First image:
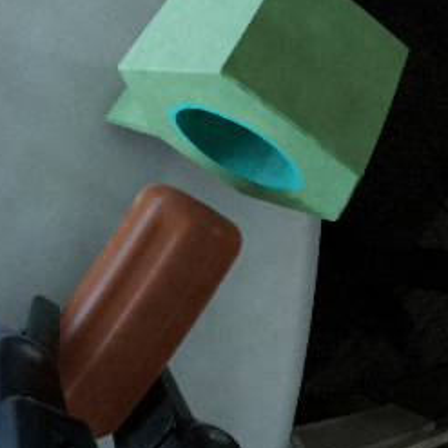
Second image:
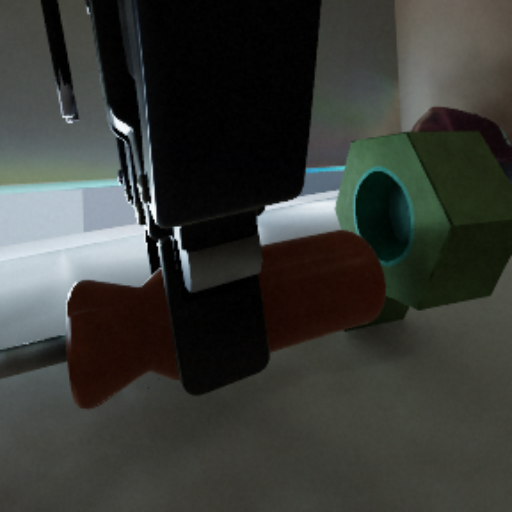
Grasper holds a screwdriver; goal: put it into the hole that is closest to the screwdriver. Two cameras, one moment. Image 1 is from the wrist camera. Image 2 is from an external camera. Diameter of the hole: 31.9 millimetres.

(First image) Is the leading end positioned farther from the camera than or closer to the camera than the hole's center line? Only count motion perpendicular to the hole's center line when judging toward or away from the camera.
farther
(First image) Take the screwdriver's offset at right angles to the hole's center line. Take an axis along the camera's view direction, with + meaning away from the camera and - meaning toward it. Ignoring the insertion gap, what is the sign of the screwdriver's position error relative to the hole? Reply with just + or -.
+
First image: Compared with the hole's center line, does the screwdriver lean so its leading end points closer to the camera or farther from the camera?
closer
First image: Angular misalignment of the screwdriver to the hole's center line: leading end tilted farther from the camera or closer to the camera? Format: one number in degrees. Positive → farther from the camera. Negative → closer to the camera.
-4
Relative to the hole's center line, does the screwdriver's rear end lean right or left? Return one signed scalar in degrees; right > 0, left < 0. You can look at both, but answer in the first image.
1
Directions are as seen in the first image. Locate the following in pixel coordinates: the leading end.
[199, 205]
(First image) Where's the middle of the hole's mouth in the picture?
[234, 150]
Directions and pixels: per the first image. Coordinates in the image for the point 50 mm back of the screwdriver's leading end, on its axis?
[95, 362]
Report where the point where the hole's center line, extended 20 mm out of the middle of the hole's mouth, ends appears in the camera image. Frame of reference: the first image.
[188, 225]
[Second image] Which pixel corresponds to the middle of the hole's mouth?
[380, 215]
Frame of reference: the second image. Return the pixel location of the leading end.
[362, 272]
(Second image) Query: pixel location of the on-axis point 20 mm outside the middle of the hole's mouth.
[331, 220]
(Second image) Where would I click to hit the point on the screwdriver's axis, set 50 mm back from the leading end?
[218, 309]
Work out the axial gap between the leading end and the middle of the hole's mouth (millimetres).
11.6 mm
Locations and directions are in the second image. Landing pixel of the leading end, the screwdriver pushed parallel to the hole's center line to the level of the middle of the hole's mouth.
[390, 268]
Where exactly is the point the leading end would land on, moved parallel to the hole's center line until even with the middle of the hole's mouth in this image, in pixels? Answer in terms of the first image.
[222, 169]
